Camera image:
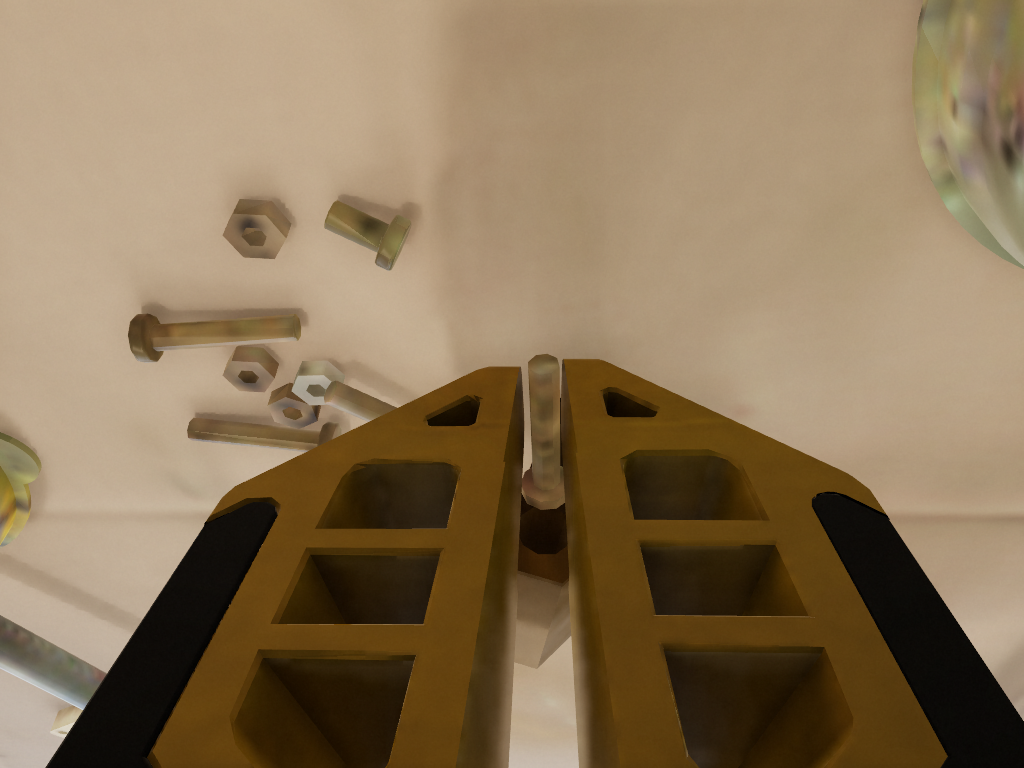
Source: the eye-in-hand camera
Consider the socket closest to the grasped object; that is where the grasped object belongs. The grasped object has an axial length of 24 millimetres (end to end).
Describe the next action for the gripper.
Tilt the grasped object's back end 9 deg to the right and 4 deg nearer to the camera, pivoting on its leading end. Shift the grasped object 1.0 mm to the right and 4.3 mm nearer to the camera. Then push it straight in.

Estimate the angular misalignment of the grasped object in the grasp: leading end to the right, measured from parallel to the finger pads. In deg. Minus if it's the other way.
0
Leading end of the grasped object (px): [546, 491]
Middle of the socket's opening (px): [544, 529]
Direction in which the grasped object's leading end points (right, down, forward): [0.04, 0.74, 0.67]
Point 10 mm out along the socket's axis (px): [554, 488]
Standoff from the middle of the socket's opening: 2.8 mm
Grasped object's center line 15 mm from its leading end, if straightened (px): [562, 422]
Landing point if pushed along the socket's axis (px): [544, 502]
